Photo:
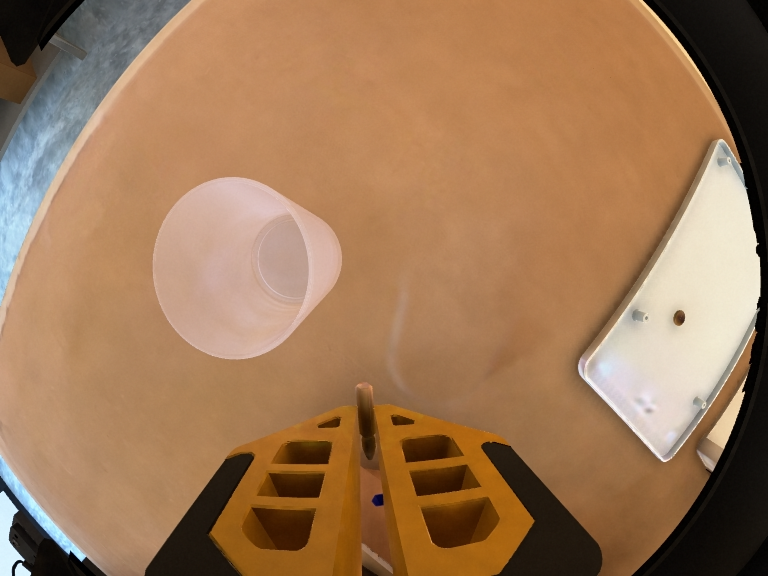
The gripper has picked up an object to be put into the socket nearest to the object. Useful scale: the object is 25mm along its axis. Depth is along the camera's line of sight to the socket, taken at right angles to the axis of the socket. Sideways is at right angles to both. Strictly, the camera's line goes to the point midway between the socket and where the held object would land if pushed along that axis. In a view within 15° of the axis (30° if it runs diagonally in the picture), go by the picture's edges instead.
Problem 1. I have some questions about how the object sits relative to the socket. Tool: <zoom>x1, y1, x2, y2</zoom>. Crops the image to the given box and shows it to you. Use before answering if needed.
<zoom>280, 310, 500, 530</zoom>
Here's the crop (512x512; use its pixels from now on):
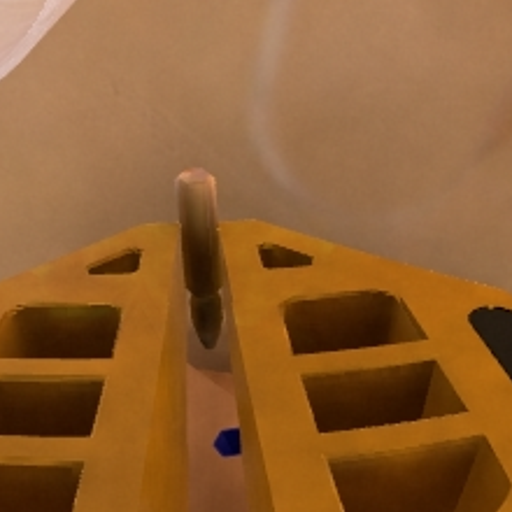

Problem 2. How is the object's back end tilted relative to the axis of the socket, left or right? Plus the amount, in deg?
13° right

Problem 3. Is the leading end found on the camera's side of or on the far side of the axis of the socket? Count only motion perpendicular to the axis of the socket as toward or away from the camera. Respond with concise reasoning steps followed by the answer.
Leading end at [209, 345], socket at [231, 442]
Gap along the axis ≈ 32.1 mm
Pushed straight in, it lands at [258, 454]
Its miss has a component of 21.9 px towards the camera
Scale that way ≈ 5.39 px/mm
Offset = 21.9 / 5.39 = 4.1 mm
=> Camera's side

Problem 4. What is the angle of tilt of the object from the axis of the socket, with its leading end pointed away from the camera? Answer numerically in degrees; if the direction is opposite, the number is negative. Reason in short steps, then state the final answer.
If it were straight, the object would be seen about 37° from end-on
It's seen about 49° from end-on
Its back end leans 49 - 37 = 12° away from the camera, so its leading end points towards the camera
=> -12

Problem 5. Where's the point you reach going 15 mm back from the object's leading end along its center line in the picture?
[200, 249]

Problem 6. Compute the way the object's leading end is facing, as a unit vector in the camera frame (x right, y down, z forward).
[0.05, 0.97, 0.24]

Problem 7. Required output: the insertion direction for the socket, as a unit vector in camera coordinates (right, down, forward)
[0.20, 0.86, 0.47]

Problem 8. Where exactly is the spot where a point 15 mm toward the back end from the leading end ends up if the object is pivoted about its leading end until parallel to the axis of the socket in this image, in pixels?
[179, 273]

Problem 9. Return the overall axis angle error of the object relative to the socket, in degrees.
17
